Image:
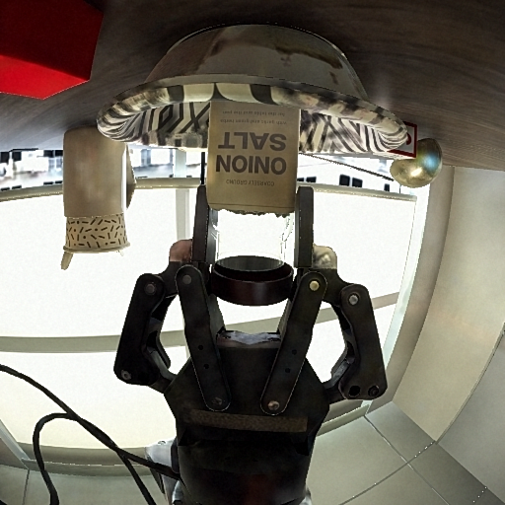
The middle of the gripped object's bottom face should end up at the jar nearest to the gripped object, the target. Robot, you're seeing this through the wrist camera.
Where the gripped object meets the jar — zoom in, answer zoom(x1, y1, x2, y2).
zoom(180, 170, 340, 330)
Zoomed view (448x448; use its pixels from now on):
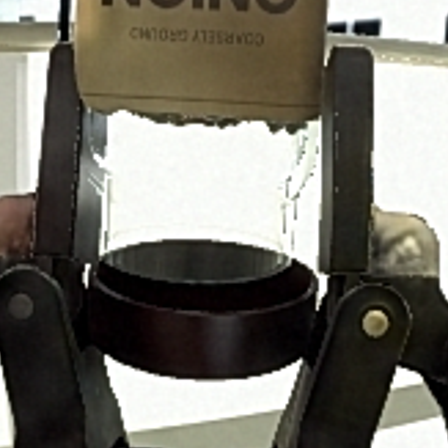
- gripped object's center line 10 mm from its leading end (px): (201, 319)
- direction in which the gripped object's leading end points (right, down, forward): [0.05, -0.96, -0.27]
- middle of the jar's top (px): (194, 250)
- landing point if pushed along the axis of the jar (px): (204, 259)
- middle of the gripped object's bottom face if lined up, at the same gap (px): (193, 261)
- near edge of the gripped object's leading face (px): (202, 315)
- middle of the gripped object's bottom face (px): (203, 271)
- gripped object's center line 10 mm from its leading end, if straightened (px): (201, 319)
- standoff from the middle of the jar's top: 2 mm
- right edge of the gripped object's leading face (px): (318, 276)
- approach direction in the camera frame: [0.05, -0.96, -0.27]
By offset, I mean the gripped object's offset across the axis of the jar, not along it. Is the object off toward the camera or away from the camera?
toward the camera
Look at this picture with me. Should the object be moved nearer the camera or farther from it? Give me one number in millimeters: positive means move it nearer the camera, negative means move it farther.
-5 mm
